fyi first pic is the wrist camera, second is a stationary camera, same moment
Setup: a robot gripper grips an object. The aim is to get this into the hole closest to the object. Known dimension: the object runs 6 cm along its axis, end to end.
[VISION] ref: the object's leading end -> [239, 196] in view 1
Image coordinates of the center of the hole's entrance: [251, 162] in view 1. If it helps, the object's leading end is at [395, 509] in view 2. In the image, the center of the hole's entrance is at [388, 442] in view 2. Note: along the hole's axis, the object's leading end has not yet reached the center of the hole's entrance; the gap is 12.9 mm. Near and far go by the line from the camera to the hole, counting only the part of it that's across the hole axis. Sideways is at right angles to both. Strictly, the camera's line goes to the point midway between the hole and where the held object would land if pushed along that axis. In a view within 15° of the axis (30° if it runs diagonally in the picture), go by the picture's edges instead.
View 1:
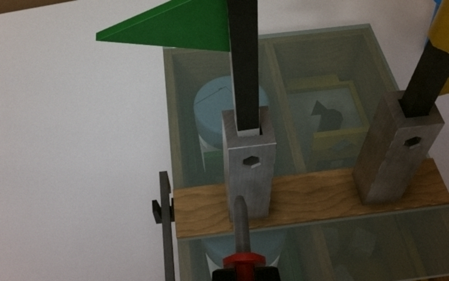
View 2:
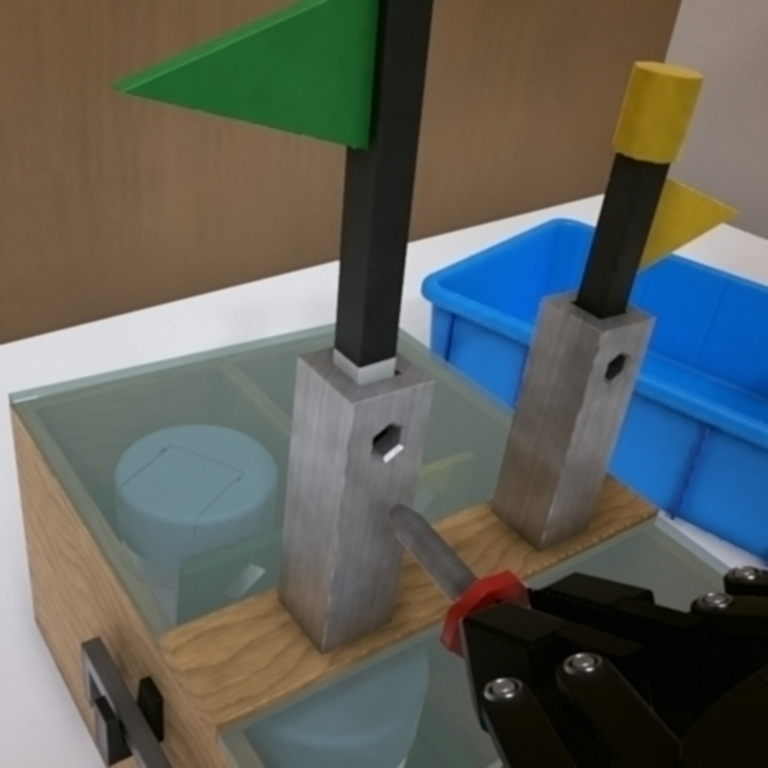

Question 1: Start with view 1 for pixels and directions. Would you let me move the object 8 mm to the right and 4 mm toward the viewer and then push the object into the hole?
Not yet. Tilt the object's tail end 5° to the right, pivoting on its leading end. Then make that move, and slide it straight in.
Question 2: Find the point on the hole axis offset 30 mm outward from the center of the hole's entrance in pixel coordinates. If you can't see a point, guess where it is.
[264, 227]
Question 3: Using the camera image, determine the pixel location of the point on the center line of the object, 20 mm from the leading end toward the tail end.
[242, 242]
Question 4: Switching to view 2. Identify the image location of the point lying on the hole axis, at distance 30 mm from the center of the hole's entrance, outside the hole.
[489, 532]
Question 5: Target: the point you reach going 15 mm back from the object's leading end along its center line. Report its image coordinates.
[440, 562]
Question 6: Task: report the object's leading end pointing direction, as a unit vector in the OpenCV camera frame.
[-0.52, -0.51, 0.69]
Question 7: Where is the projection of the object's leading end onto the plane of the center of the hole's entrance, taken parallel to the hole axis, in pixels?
[356, 472]
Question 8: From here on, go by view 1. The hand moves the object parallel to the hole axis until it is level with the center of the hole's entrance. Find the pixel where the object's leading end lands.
[234, 170]
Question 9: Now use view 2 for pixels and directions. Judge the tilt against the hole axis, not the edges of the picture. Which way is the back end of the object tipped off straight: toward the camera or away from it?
The back end is tipped toward the camera.
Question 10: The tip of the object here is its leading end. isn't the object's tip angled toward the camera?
no
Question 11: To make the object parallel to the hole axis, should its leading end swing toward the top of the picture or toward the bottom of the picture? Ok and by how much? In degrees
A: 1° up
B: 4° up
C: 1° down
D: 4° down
D
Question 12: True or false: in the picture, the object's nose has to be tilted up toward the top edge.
False
